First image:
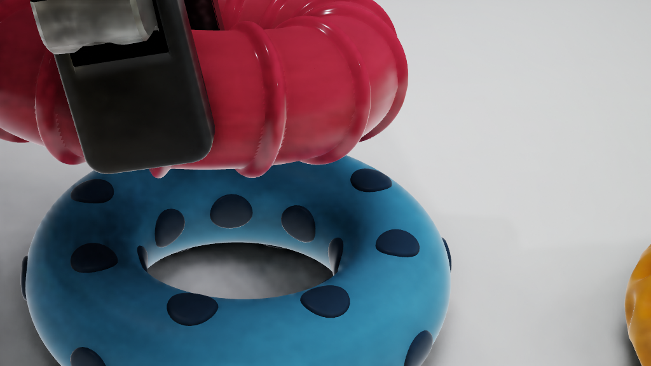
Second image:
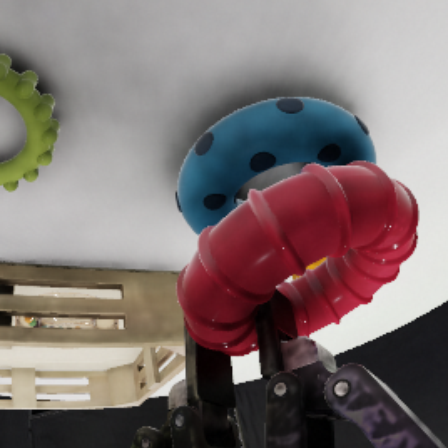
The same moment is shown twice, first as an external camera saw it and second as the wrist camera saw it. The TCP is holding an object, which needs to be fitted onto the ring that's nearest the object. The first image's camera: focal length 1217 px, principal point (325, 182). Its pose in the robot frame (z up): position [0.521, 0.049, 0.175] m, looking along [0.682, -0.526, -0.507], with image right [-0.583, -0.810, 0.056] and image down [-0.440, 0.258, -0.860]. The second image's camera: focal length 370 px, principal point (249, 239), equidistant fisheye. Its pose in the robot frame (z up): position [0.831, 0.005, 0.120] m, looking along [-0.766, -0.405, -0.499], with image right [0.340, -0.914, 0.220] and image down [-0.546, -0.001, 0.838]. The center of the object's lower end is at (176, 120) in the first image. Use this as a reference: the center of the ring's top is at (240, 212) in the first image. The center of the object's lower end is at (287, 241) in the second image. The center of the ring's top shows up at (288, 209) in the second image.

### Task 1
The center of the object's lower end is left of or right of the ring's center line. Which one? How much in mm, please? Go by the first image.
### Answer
Left, 14.3 mm
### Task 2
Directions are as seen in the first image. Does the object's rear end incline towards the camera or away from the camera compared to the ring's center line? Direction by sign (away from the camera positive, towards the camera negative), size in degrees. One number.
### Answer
11
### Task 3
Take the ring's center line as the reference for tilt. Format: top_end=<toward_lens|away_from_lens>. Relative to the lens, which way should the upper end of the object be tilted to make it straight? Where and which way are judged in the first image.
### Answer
top_end=toward_lens
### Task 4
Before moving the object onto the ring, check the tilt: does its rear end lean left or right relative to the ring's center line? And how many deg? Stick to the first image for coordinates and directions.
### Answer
Right, 3 degrees
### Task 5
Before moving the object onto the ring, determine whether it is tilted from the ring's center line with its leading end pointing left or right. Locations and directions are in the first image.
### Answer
Left
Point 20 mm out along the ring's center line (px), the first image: (242, 134)
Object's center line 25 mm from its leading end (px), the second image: (317, 294)
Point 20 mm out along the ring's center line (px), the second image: (301, 247)
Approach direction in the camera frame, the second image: [-0.22, -0.84, 0.50]
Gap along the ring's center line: 22.6 mm
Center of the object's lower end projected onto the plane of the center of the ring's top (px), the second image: (273, 196)
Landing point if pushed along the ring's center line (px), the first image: (177, 209)
